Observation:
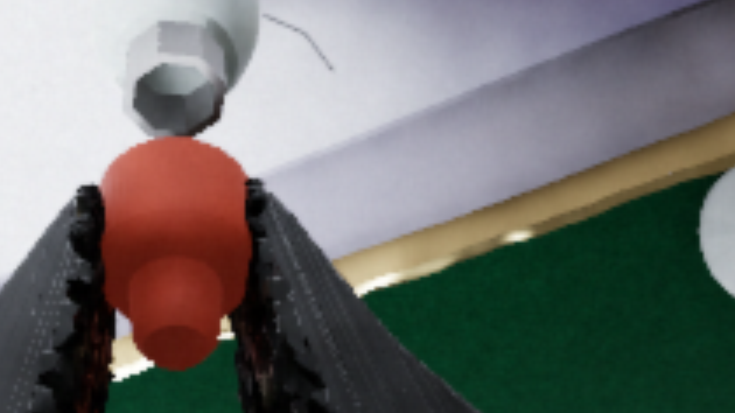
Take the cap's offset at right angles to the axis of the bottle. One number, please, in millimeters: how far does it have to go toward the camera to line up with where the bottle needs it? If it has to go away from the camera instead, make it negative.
+5.2 mm
